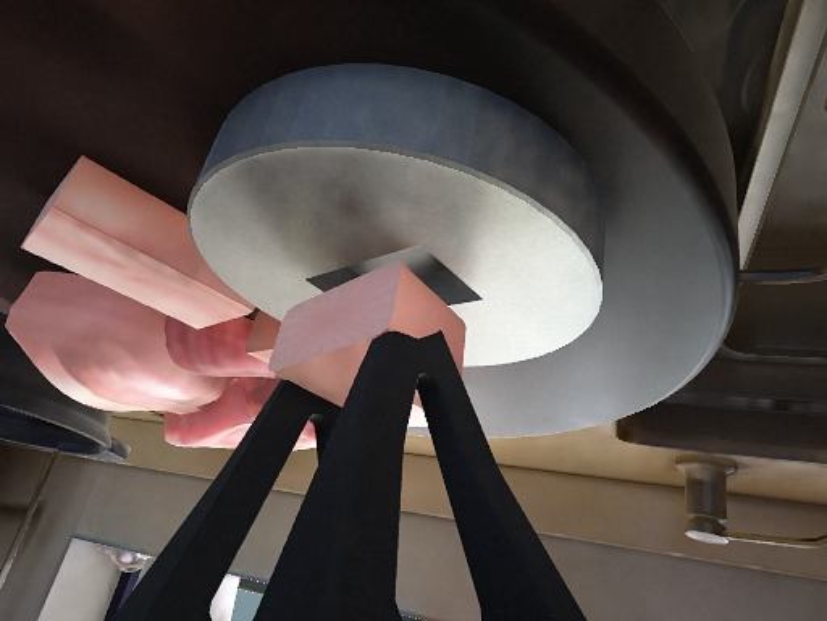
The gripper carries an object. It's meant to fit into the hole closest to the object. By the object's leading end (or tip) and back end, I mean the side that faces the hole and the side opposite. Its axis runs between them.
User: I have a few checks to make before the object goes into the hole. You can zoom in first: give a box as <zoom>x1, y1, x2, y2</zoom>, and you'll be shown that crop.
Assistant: <zoom>180, 150, 530, 500</zoom>
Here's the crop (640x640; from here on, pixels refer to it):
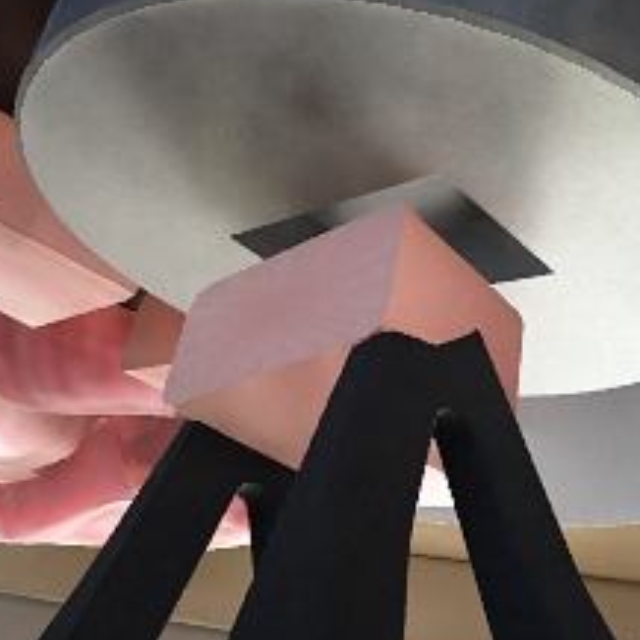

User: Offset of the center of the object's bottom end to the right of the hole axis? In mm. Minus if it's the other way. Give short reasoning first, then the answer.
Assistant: Leading end at (354, 296), hole at (385, 252)
Gap along the axis ≈ 7.5 mm
Pushed straight in, it lands at (366, 248)
Its miss has a component of 19.6 px left
Scale that way ≈ 7.26 px/mm
Offset = 19.6 / 7.26 = 2.7 mm
Answer: -2.7

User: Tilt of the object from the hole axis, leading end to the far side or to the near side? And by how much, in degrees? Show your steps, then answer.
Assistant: If it were straight, the object would be seen about 65° from end-on
It's seen about 56° from end-on
Its back end leans 65 - 56 = 9° to the near side, so its leading end points to the far side
Answer: 9° to the far side

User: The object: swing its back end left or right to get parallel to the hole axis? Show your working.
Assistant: Leading end at (354, 296)
10 mm back along its center line: (341, 359)
If it were straight, that would be at (337, 364)
The difference has a component of 2.6 px right
At about 7.72 px/mm, that's 2.6 / 7.72 = 0.3 mm
Its back end leans asin(0.3 / 10) = 2° that way, so its leading end points left
Answer: left

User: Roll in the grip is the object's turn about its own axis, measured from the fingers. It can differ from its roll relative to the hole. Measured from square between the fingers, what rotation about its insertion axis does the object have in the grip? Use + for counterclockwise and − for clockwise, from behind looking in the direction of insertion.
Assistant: -7°

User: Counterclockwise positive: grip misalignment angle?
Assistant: -7°

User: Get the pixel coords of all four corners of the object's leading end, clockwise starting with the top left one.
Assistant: (193, 286), (406, 197), (522, 306), (314, 372)

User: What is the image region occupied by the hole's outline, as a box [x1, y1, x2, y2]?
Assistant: [224, 172, 556, 312]

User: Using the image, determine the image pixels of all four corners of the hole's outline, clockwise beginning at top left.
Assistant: (224, 233), (441, 172), (556, 273), (343, 312)

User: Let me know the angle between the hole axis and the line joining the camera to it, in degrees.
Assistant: 63
